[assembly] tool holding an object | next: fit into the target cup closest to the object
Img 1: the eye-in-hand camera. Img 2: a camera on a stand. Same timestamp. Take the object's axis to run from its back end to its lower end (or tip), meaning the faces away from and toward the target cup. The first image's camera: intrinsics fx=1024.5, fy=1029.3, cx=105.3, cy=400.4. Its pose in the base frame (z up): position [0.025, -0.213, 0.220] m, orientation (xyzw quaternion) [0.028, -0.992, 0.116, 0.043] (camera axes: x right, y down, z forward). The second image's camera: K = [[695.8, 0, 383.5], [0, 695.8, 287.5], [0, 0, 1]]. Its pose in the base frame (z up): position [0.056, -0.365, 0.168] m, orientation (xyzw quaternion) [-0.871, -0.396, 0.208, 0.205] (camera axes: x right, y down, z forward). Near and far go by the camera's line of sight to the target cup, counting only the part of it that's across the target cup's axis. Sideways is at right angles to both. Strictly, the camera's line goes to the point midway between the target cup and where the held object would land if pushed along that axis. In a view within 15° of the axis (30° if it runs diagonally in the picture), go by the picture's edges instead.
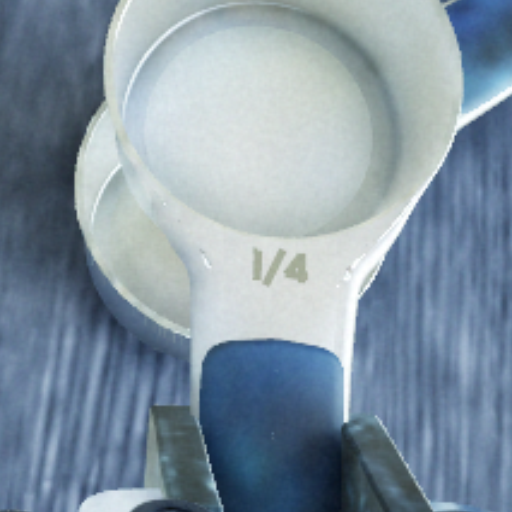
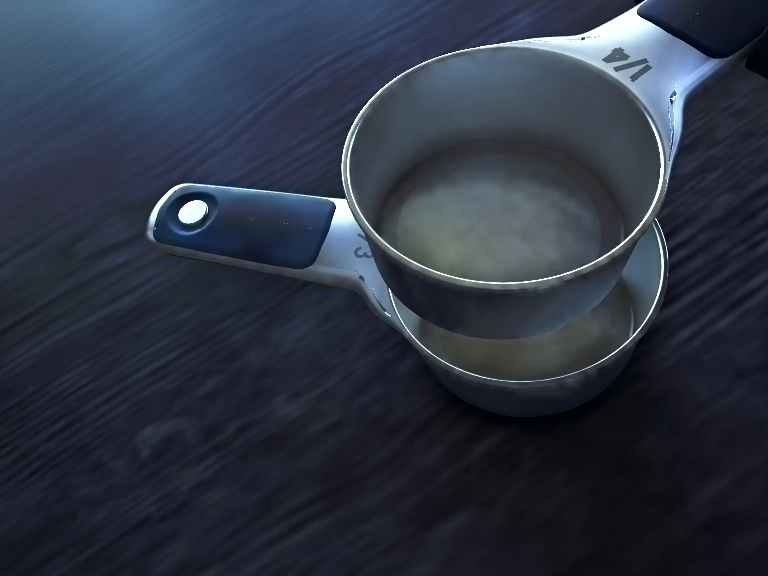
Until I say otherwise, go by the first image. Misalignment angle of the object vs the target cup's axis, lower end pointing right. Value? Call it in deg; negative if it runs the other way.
+1
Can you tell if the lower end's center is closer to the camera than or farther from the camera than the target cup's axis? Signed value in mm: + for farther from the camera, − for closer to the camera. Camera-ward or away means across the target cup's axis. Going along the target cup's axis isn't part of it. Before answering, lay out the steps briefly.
The first image: lower end at (258, 134), target cup at (236, 190)
The second image: lower end at (496, 231), target cup at (519, 257)
Let g be the gap along the axis, d the offset away from the first image's camera, and s the offset to the right in the first image
s ≈ -1.2 mm
In the first image it looks 11.2 mm out along the axis: 0.46 g + 0.89 d + 0.01 s = 11.2
In the second image it looks 6.0 mm out along the axis: 0.56 g - 0.24 d + 0.79 s = 6.0
Solving: g = 14.6 mm, d = 5.1 mm
So: +5.1
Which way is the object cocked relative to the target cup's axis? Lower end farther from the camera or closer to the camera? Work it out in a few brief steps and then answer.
If it were straight, the object would be seen about 31° from end-on
It's seen about 26° from end-on
Its back end leans 31 - 26 = 5° closer to the camera, so its lower end points farther from the camera
So: farther
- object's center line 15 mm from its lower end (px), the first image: (273, 98)
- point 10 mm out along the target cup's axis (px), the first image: (247, 168)
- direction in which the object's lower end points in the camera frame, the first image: [-0.03, 0.16, 0.99]
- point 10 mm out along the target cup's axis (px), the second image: (517, 232)
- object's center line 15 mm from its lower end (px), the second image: (498, 186)
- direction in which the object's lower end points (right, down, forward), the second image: [0.11, 0.53, 0.84]
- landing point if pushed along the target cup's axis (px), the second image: (500, 267)
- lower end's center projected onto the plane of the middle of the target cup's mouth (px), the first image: (241, 168)
